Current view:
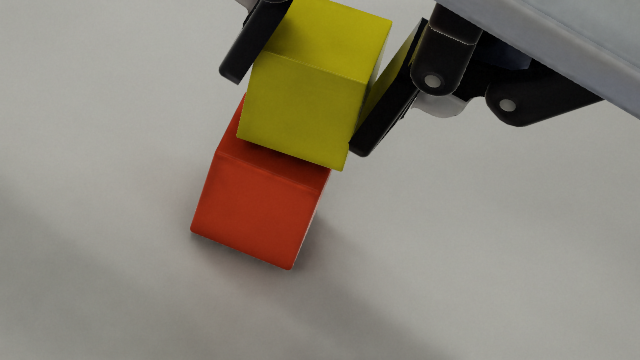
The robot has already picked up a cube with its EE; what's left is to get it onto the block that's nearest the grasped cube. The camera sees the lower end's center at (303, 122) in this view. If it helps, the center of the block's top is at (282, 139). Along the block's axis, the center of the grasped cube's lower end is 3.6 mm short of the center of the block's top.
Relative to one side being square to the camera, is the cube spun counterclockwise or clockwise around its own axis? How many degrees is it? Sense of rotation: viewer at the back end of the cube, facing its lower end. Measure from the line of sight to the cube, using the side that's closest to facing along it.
Clockwise, 6°

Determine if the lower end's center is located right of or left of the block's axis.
Right

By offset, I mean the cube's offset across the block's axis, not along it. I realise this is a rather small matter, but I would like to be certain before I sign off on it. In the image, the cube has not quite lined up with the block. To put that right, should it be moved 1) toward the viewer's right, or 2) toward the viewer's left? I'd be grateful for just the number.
2

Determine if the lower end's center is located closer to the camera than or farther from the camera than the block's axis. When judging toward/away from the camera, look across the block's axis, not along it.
Farther

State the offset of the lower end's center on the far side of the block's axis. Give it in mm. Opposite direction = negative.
+5.1

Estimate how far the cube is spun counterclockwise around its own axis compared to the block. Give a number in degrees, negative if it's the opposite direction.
0

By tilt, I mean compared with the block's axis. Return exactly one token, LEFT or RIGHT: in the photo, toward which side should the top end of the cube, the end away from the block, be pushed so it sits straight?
RIGHT

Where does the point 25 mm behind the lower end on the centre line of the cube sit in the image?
(322, 48)

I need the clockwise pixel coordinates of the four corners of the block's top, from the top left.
(246, 87), (348, 127), (320, 193), (213, 151)

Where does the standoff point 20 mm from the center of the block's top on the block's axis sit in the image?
(301, 82)

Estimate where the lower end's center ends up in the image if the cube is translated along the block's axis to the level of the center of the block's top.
(299, 132)

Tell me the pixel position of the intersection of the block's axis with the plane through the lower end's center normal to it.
(286, 129)
